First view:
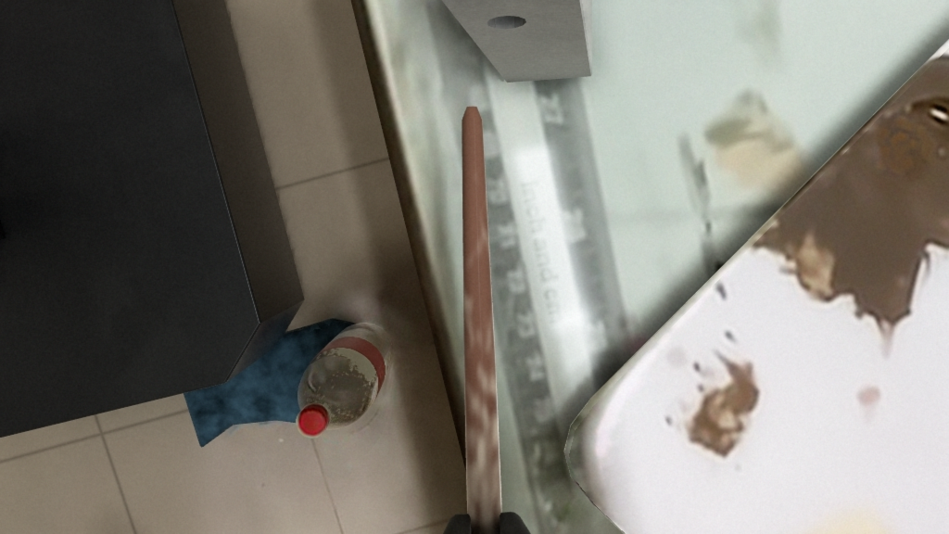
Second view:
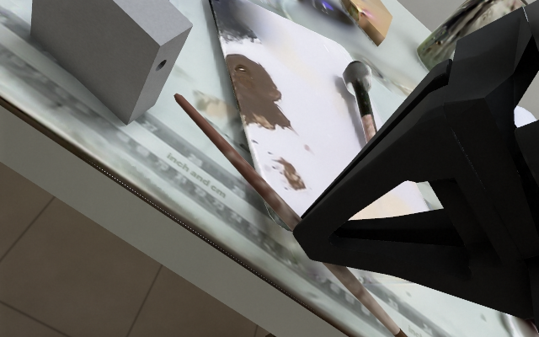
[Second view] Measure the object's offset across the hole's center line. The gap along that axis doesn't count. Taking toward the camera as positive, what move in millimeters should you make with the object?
-3.7 mm
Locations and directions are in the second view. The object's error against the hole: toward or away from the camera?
Toward
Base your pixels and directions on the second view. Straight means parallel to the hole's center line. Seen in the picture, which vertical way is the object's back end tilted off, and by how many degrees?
Down, 3°
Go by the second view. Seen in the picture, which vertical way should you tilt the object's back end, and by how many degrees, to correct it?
Up, 3°
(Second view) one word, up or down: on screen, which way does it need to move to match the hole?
up
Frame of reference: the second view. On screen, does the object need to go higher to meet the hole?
Yes
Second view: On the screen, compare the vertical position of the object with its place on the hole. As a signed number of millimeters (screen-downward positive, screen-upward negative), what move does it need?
-4.2 mm
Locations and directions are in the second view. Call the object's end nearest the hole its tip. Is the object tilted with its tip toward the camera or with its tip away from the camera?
It's tilted 4° with its tip toward the camera.
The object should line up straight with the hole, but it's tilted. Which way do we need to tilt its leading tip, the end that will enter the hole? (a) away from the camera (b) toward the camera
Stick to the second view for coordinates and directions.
a
